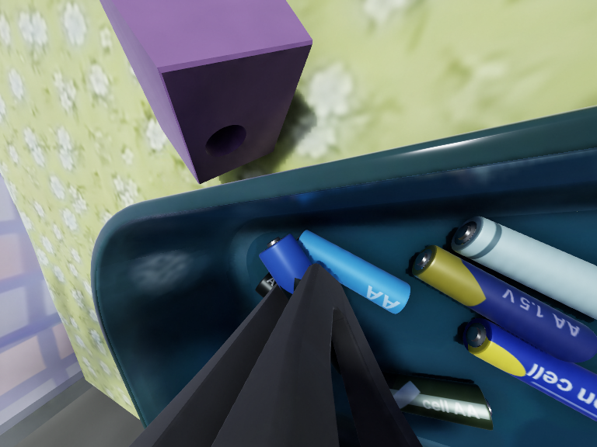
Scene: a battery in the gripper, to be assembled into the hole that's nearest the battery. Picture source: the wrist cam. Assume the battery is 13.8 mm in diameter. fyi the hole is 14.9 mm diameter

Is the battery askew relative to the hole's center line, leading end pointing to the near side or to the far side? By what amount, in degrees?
0 degrees
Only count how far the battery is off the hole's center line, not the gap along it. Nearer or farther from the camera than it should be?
farther
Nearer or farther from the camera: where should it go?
nearer
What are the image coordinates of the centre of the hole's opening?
[226, 141]
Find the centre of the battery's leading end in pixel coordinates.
[272, 240]
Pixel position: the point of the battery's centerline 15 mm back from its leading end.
[295, 275]
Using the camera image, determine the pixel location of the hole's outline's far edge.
[232, 151]
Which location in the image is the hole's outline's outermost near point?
[219, 129]
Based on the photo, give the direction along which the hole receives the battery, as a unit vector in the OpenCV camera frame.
[-0.56, -0.83, 0.00]
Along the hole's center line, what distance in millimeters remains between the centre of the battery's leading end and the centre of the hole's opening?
35.8 mm
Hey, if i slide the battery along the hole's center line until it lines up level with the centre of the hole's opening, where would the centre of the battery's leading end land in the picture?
[216, 156]
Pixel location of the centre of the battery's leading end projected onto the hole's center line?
[286, 230]
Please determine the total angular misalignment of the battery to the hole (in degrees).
0 degrees
